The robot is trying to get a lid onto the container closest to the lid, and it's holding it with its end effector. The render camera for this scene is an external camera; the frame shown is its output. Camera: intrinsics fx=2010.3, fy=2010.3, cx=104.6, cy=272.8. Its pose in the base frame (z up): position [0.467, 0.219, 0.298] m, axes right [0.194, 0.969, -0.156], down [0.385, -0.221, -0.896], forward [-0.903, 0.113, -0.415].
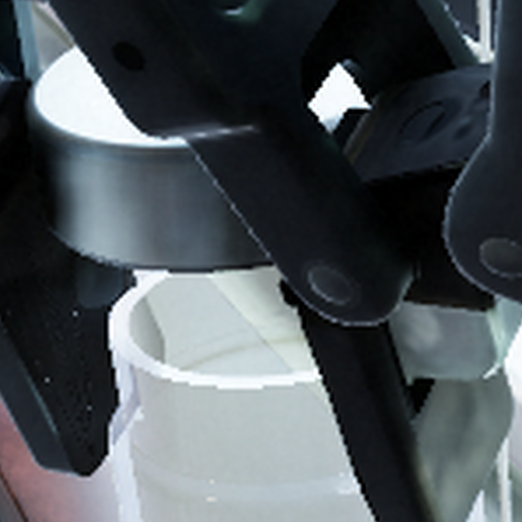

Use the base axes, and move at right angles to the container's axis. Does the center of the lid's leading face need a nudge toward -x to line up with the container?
Yes
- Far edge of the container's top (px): (264, 235)

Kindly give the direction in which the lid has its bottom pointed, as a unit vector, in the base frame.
[-0.02, 0.01, -1.00]

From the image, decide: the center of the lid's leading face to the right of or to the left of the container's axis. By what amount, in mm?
Left, 1 mm

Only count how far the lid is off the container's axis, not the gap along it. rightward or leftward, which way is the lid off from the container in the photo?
leftward

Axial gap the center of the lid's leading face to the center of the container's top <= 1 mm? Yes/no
No

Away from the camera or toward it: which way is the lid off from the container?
toward
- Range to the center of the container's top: 23.0 cm
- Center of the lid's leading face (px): (245, 181)

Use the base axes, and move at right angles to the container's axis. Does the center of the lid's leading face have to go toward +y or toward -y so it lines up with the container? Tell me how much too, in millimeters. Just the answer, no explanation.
+y, 2 mm

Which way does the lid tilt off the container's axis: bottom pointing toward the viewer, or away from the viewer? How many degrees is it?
Away, 1.1°

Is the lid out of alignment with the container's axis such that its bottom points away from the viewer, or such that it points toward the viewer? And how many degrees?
Away, 1.1°

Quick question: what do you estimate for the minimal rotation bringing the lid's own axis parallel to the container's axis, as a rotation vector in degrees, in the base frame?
[-1, -1, 0]
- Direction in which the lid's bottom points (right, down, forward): [0.16, 0.89, 0.43]
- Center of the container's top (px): (274, 304)
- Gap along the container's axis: 18 mm

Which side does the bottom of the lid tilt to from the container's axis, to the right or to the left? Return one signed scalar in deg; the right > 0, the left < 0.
0.4
